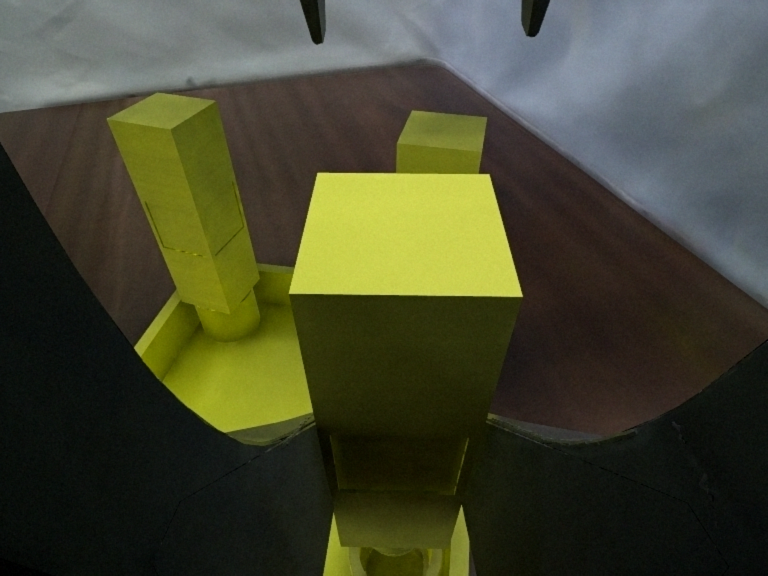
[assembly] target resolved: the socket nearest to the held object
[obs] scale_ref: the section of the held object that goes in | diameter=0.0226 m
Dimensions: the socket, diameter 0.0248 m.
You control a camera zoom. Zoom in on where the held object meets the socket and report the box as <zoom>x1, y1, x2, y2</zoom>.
<zoom>230, 296, 510, 576</zoom>
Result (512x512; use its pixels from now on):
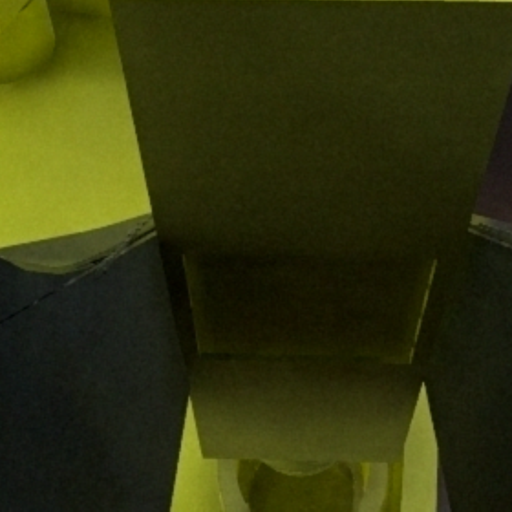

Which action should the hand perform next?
Move the held object 1 mm to the right and 5 mm toward the viewer. Then guide it straight in.
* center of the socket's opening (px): (302, 462)
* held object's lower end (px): (300, 415)
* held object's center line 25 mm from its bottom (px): (302, 360)
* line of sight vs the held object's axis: 19°
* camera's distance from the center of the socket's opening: 18.2 cm
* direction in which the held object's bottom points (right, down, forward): [0.00, 0.72, 0.70]
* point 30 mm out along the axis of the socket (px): (305, 398)
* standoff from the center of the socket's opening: 9 mm
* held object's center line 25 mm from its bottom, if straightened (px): (302, 357)
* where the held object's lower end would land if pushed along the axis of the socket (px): (299, 433)
